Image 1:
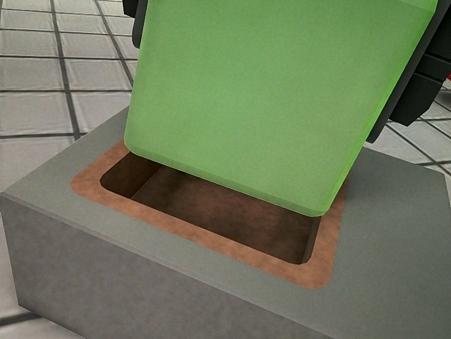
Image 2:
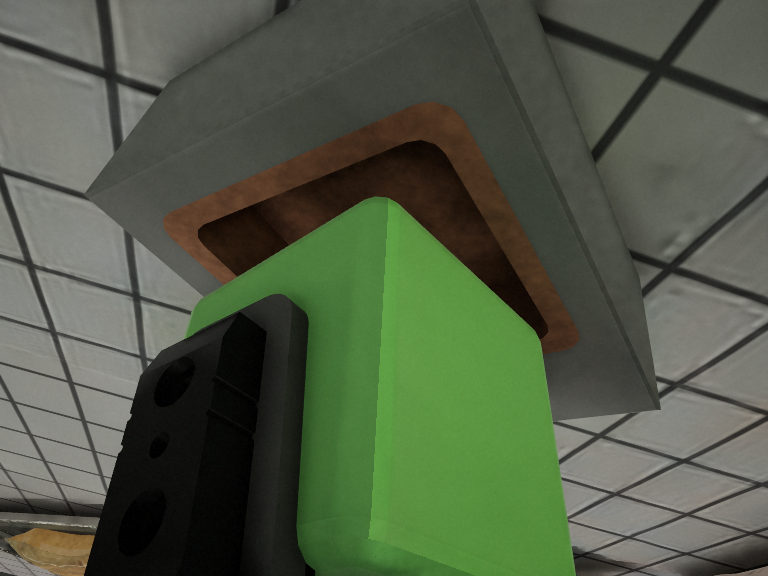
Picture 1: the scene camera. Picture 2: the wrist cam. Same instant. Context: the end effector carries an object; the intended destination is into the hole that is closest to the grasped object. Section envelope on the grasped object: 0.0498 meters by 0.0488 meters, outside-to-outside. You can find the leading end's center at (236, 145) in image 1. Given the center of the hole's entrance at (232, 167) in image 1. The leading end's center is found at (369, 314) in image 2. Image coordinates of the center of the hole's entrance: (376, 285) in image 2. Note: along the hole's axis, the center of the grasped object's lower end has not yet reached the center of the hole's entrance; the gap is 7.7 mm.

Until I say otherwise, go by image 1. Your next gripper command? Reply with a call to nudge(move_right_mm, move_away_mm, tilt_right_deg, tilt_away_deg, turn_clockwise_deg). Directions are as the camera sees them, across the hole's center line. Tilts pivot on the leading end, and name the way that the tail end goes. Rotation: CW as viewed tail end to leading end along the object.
nudge(0.2, -0.1, -6, -4, 9)
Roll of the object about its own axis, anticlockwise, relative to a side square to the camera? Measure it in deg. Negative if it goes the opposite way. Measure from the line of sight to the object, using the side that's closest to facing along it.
-1
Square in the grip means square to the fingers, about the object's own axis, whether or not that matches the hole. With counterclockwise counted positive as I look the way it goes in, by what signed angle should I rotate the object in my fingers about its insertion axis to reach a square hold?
-8°
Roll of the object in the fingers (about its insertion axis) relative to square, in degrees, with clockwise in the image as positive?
-8°
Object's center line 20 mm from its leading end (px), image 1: (259, 78)
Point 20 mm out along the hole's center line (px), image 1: (246, 105)
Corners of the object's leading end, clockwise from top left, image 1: (179, 90), (317, 139), (320, 225), (120, 153)
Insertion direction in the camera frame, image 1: [-0.18, 0.80, 0.57]
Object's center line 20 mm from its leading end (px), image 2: (363, 409)
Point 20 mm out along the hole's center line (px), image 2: (358, 369)
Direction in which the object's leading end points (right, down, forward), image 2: [0.04, -0.78, 0.62]
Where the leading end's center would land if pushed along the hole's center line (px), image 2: (376, 285)
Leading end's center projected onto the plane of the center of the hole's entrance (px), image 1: (231, 167)
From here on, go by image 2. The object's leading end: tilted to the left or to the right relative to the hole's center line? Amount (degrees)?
7 degrees left
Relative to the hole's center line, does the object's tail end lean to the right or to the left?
Right
